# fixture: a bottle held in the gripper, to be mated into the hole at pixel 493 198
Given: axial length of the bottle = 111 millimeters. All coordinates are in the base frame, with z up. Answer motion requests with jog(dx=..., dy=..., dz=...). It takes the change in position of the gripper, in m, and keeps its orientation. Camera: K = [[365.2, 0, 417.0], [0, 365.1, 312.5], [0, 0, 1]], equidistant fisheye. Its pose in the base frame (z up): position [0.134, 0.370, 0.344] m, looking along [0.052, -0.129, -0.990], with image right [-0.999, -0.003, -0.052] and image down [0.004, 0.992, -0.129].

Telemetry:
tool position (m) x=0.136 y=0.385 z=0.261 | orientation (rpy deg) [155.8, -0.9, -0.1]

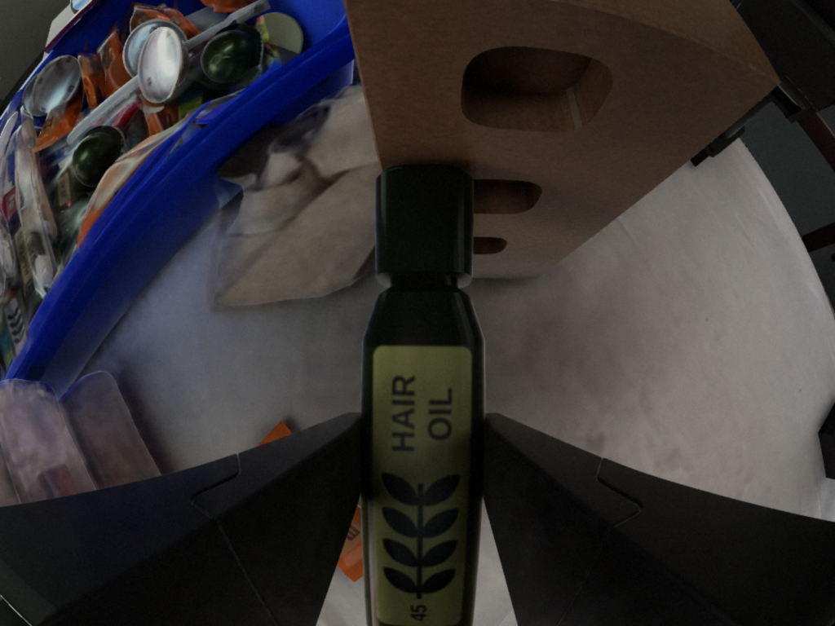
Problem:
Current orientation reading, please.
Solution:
[155.8, -0.9, -0.1]
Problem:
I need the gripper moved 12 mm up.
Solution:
jog(dx=0.000, dy=0.000, dz=0.012)
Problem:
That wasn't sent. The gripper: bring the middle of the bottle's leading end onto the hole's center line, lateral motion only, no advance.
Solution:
jog(dx=-0.018, dy=0.000, dz=-0.012)
